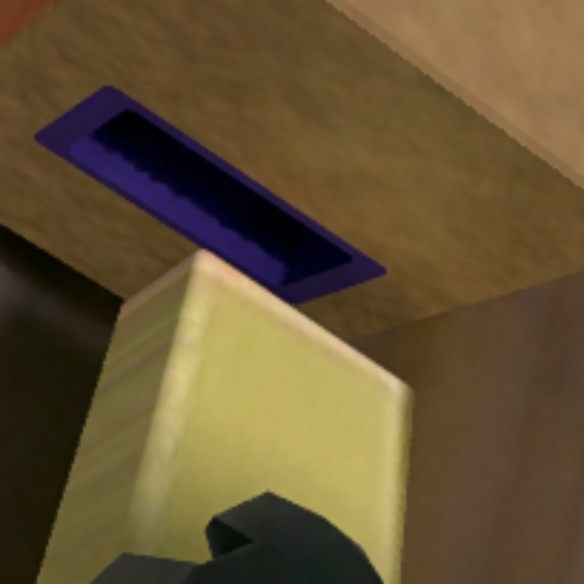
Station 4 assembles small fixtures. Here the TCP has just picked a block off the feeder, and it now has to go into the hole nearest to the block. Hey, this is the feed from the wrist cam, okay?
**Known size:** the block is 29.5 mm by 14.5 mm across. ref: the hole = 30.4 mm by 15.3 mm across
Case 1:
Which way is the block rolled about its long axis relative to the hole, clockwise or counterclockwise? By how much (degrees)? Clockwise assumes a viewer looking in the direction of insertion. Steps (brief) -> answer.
Across its leading end, its midline runs from x=159, y=272 to x=372, y=412
Matched to the hole, that would run from x=157, y=274 to x=374, y=411
So it's rolled about 2° clockwise
=> 2° clockwise
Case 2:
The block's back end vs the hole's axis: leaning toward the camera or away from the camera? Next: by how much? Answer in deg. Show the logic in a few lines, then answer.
If it were straight, the block would be seen about 68° from end-on
It's seen about 54° from end-on
Its back end leans 68 - 54 = 14° toward the camera, so its leading end points away from the camera
=> 14° toward
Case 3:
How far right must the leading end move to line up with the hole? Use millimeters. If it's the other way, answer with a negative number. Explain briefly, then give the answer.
Leading end at x=269, y=344, hole at x=208, y=204
Gap along the axis ≈ 10.0 mm
Pushed straight in, it lands at x=298, y=261
Its miss has a component of 103.6 px right
Scale that way ≈ 9.18 px/mm
Offset = 103.6 / 9.18 = 11.3 mm
=> -11.3
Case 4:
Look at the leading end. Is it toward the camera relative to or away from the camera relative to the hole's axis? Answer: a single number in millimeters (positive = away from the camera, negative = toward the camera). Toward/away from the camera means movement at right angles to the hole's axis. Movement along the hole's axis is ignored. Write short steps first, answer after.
Leading end at x=269, y=344, hole at x=208, y=204
Gap along the axis ≈ 10.0 mm
Pushed straight in, it lands at x=298, y=261
Its miss has a component of 20.8 px away from the camera
Scale that way ≈ 4.19 px/mm
Offset = 20.8 / 4.19 = 5.0 mm
=> 5.0
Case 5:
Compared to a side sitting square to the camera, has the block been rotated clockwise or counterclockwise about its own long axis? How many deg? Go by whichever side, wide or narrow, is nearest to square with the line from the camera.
33° clockwise
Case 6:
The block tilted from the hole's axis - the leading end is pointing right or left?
Left
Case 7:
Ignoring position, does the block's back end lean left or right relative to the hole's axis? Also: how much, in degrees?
6° right
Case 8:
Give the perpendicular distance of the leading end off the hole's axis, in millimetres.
12.3
